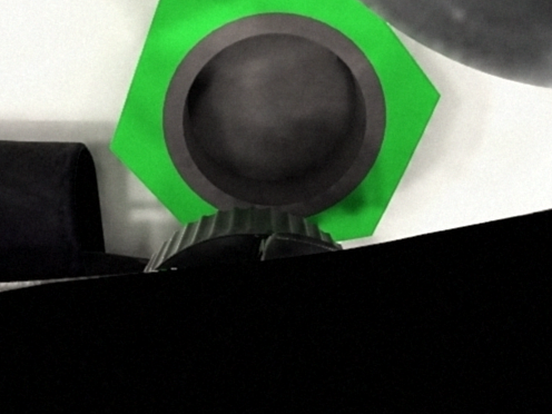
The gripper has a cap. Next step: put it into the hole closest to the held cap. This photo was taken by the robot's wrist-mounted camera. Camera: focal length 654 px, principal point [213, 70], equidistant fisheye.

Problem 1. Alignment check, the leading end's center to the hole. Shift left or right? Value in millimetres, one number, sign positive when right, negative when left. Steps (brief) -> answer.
Leading end at [250, 311], hole at [275, 123]
Gap along the axis ≈ 71.6 mm
Pushed straight in, it lands at [249, 202]
Its miss has a component of 30.1 px left
Scale that way ≈ 2.58 px/mm
Offset = 30.1 / 2.58 = 11.7 mm
Answer: 11.7
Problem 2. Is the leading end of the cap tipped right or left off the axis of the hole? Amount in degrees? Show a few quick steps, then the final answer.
Leading end at [250, 311]
10 mm back along its center line: [250, 327]
If it were straight, that would be at [251, 331]
The difference has a component of 0.2 px left
At about 3.49 px/mm, that's 0.2 / 3.49 = 0.1 mm
Its rear end leans asin(0.1 / 10) = 1° that way, so its leading end points right
Answer: 1° right
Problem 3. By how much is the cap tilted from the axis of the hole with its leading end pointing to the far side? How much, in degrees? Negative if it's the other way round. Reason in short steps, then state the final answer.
Leading end at [250, 311]
10 mm back along its center line: [250, 327]
If it were straight, that would be at [251, 331]
The difference has a component of 4.2 px to the near side
At about 2.66 px/mm, that's 4.2 / 2.66 = 1.6 mm
Its rear end leans asin(1.6 / 10) = 9° that way, so its leading end points to the far side
Answer: 9
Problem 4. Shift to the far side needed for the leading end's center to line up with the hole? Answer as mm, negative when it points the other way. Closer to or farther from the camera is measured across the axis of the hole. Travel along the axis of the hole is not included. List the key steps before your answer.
Leading end at [250, 311], hole at [275, 123]
Gap along the axis ≈ 71.6 mm
Pushed straight in, it lands at [249, 202]
Its miss has a component of 77.3 px to the far side
Scale that way ≈ 2.35 px/mm
Offset = 77.3 / 2.35 = 32.9 mm
Answer: -32.9
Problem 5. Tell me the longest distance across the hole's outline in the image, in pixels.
184
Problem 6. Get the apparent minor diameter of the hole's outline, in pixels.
171
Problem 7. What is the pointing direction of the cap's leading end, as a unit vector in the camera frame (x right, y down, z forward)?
[0.06, -0.12, 0.99]
